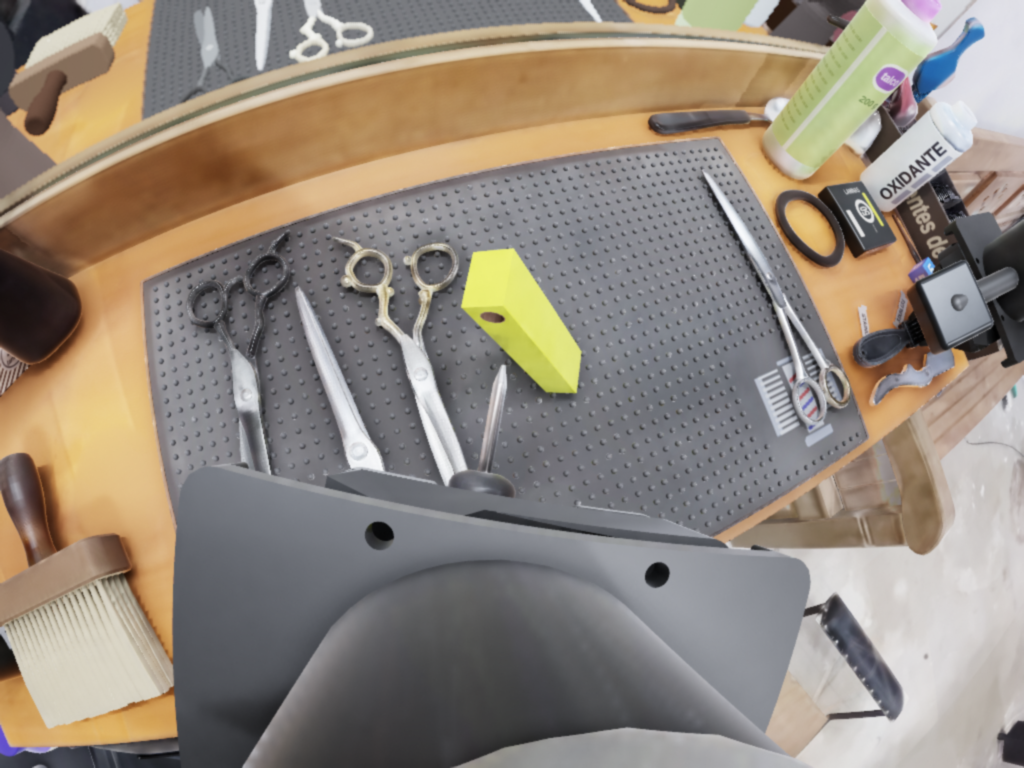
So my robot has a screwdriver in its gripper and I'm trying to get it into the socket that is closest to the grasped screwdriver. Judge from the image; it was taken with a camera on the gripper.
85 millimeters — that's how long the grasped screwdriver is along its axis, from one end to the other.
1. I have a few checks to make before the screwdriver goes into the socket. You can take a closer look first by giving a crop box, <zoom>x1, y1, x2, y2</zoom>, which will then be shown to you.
<zoom>410, 270, 630, 490</zoom>
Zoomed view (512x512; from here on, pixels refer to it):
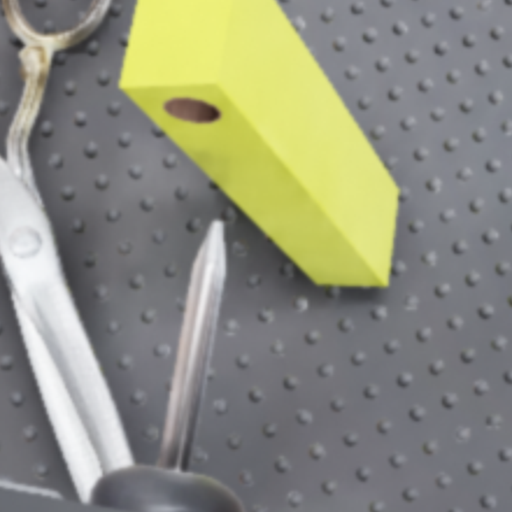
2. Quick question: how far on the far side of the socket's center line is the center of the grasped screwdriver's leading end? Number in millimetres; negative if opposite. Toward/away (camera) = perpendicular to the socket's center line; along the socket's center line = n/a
0.3
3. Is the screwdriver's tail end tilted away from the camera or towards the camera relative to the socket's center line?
Away
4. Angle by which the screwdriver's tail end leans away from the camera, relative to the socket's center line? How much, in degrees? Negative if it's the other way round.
7
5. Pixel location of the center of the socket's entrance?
[192, 110]
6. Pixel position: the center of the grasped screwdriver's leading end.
[217, 221]
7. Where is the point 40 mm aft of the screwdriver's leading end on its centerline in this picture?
[170, 489]
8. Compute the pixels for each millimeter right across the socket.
6.5
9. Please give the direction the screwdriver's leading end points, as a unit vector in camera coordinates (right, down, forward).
[0.17, -0.97, 0.17]
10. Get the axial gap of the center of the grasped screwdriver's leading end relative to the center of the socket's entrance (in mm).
16.8 mm
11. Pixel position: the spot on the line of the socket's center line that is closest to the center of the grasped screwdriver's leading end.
[173, 212]
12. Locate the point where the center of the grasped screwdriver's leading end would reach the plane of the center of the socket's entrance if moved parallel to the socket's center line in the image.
[235, 118]
